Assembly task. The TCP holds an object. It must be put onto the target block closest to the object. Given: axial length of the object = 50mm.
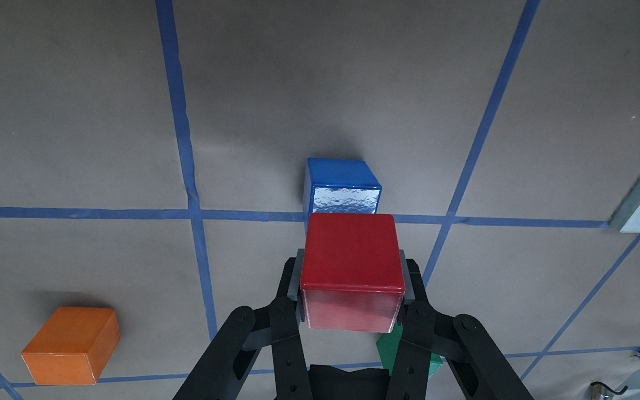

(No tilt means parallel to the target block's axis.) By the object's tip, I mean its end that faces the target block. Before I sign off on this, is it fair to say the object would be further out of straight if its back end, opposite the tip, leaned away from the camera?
Yes

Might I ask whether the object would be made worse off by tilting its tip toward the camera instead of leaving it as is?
Yes

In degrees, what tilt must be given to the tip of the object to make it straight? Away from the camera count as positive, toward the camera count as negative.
+10°

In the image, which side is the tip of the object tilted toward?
Right

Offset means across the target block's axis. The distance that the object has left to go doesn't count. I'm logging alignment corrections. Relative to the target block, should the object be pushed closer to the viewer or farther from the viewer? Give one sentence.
It should be pushed closer to the viewer.

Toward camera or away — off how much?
1.9 mm away from the camera.

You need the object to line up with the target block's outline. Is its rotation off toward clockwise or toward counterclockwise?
It's off toward counterclockwise.

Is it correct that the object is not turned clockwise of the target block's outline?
Yes

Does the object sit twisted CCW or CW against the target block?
It sits twisted 9° CCW.

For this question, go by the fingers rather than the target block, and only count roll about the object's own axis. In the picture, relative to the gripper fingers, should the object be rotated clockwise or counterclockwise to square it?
It should be rotated counterclockwise.

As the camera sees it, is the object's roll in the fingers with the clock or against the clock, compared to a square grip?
with the clock

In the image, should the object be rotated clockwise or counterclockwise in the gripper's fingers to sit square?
counterclockwise
